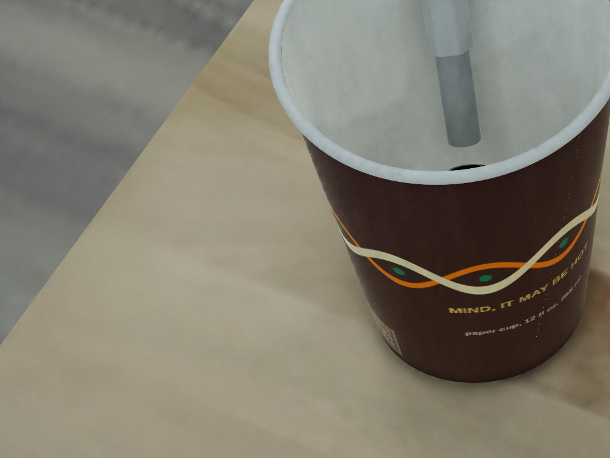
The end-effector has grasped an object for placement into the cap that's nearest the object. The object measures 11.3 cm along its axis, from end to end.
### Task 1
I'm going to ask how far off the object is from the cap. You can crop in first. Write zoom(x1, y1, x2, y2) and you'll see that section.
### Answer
zoom(340, 30, 530, 220)
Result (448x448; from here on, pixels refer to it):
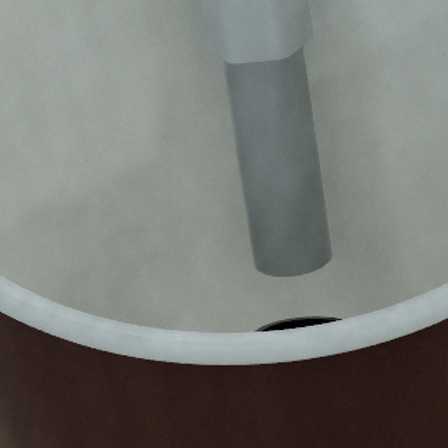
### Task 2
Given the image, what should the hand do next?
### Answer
Tilt the object's back end 3° right and 10° to the far side, pivoting on its leading end. Move the object 0.5 mm right and 2.0 mm to the near side. Then push it straight in.
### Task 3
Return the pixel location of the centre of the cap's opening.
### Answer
x=304, y=334
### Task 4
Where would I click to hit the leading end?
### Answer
x=293, y=257
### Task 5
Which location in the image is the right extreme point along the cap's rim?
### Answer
x=351, y=330
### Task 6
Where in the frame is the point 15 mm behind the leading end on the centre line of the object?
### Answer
x=275, y=137
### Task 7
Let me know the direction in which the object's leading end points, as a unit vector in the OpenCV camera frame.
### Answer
[0.16, 0.86, 0.49]
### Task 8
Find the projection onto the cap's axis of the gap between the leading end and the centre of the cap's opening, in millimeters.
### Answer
8.4
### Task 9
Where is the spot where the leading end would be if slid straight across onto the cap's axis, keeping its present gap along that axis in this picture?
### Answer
x=298, y=262
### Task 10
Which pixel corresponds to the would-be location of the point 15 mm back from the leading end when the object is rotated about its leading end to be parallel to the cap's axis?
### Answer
x=282, y=127
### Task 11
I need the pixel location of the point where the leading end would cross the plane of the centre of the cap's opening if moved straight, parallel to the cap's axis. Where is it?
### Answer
x=298, y=328
